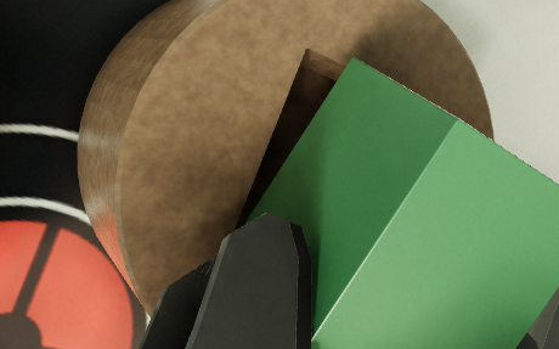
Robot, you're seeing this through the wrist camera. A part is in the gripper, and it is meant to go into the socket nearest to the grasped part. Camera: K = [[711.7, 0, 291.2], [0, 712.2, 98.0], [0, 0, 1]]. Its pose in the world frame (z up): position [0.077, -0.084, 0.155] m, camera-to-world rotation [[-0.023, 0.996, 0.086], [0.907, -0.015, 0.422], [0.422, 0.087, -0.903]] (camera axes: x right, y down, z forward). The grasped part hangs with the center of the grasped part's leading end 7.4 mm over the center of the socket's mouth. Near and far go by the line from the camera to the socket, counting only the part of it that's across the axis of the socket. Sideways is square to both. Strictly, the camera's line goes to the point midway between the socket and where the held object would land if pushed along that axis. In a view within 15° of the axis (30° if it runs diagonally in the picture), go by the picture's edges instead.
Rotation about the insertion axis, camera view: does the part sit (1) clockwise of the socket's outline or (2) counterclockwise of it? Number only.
1
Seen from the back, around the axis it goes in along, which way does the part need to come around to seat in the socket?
Counterclockwise
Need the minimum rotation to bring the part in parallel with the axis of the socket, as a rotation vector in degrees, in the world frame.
[-10, -9, 0]
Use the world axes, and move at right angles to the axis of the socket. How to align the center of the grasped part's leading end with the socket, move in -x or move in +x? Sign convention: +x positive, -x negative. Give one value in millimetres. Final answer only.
+0.4
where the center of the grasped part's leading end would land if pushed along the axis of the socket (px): (330, 181)
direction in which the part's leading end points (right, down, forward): [-0.25, -0.25, 0.94]
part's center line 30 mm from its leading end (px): (425, 274)
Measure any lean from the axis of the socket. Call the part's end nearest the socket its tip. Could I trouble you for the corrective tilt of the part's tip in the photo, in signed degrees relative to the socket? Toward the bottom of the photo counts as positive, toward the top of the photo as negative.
+13°
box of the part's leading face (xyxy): [226, 55, 468, 311]
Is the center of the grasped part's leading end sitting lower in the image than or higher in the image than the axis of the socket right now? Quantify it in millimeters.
higher, 0.3 mm
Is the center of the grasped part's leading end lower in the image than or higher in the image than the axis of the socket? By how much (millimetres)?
higher, 0.3 mm
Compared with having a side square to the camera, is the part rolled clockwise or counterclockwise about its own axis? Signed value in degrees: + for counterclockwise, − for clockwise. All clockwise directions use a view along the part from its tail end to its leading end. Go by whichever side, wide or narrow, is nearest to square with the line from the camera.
+17
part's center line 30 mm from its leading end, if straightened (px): (463, 236)
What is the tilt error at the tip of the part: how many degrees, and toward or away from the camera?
6° away from the camera
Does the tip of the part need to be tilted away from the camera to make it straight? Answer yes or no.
no
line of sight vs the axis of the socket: 30°
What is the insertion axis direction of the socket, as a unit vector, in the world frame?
[0.00, 0.00, -1.00]
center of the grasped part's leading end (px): (350, 189)
